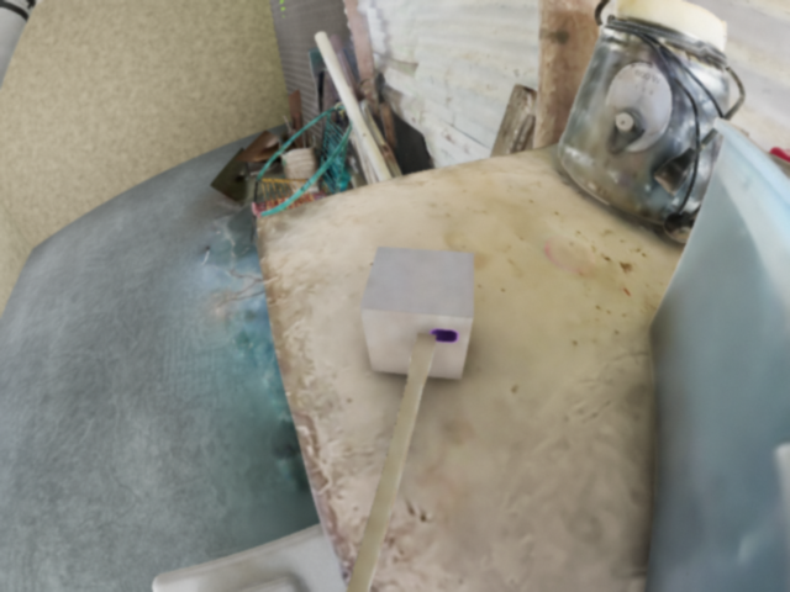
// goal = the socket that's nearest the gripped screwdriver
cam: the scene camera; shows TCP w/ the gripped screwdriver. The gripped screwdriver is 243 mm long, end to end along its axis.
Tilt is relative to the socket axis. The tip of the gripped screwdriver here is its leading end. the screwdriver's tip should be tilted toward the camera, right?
yes
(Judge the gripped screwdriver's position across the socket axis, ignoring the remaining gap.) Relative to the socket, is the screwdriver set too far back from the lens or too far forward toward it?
Too far forward toward the lens, 2.1 mm.
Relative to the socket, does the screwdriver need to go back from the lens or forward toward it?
Back from the lens, 2.1 mm.
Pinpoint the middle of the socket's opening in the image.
[444, 335]
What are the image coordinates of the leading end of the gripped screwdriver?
[427, 334]
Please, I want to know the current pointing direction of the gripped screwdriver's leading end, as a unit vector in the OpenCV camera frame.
[0.24, -0.69, 0.68]
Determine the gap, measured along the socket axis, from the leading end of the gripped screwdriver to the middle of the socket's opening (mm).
1.6 mm
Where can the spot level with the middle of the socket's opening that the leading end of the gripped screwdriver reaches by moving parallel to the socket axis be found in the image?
[427, 331]
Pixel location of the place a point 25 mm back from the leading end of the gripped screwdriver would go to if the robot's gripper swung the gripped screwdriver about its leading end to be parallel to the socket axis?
[420, 388]
